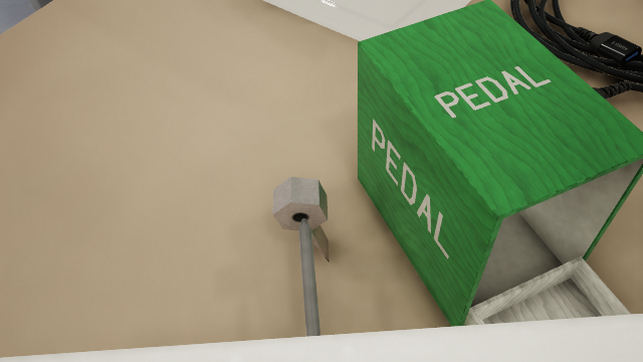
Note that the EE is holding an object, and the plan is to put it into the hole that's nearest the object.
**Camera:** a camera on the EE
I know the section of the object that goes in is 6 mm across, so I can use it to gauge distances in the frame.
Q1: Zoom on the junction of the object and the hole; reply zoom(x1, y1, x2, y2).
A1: zoom(260, 180, 370, 290)
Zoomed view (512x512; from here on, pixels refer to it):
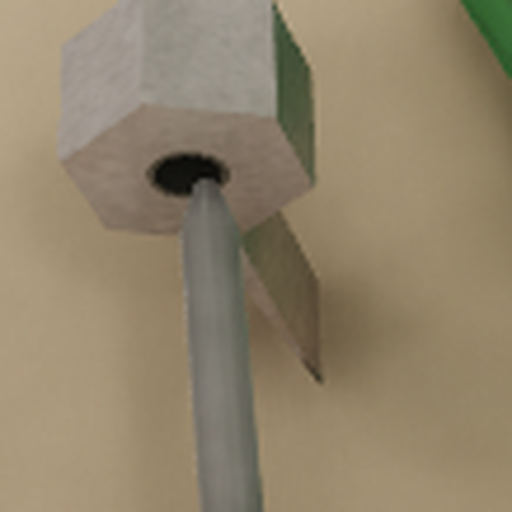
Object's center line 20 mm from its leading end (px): (218, 352)
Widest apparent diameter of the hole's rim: 68 px
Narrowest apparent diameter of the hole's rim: 39 px
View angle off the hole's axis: 55 degrees
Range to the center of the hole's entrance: 26.5 cm
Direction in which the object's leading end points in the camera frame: [-0.09, -0.78, 0.62]
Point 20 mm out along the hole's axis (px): (189, 342)
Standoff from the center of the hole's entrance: 3 mm
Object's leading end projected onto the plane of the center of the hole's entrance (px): (205, 162)

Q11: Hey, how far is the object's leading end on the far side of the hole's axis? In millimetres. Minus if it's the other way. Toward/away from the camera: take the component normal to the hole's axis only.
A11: -2

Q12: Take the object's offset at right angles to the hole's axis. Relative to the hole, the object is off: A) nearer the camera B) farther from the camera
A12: A

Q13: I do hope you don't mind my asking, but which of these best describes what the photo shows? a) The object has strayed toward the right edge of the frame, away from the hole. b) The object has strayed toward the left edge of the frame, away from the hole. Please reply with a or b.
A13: a

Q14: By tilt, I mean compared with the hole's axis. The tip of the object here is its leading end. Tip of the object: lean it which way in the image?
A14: Right
